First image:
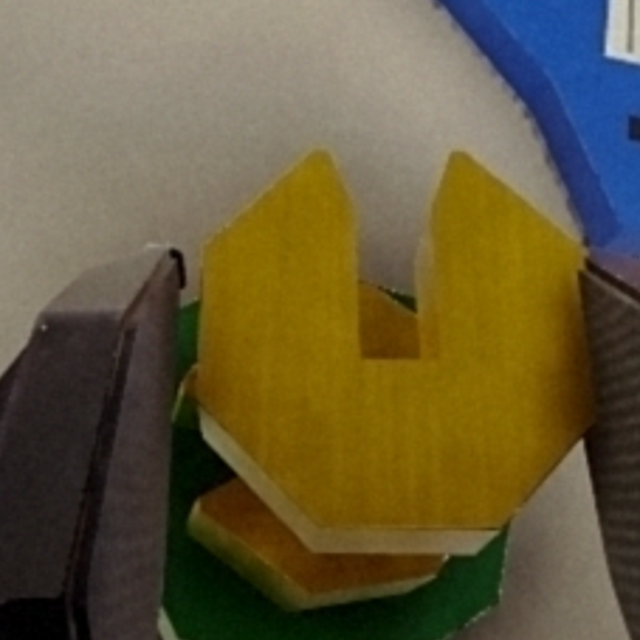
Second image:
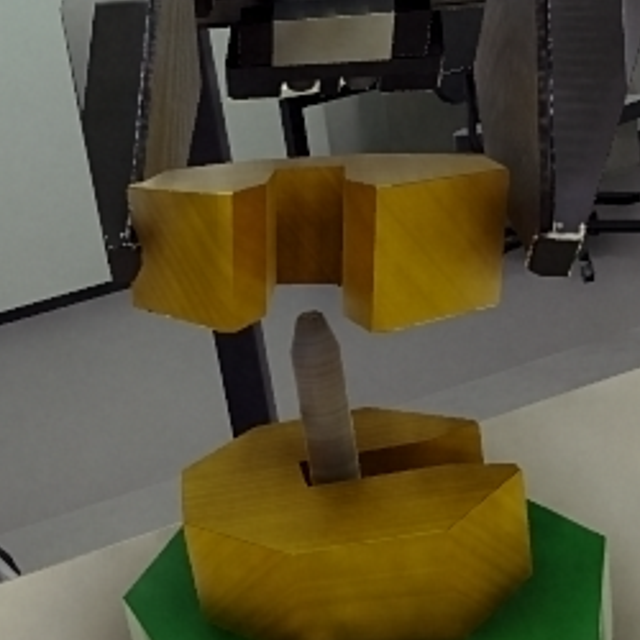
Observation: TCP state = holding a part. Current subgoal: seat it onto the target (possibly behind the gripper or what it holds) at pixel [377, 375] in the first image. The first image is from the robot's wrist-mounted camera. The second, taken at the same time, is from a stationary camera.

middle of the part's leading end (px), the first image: x=384, y=366
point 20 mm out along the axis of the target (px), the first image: x=433, y=301
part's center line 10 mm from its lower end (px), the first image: x=395, y=332
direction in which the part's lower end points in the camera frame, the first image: [0.01, 0.48, 0.87]
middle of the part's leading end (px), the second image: x=307, y=291
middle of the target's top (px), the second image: x=310, y=322
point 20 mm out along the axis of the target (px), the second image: x=281, y=140
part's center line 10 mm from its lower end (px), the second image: x=308, y=198
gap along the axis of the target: 0.36 cm
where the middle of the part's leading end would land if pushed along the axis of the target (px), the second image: x=312, y=321
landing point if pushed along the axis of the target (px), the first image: x=376, y=377
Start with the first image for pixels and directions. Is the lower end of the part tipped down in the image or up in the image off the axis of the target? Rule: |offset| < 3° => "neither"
neither
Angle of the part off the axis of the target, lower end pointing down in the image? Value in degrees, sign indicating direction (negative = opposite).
-1.8
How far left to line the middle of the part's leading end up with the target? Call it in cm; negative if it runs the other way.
-0.02
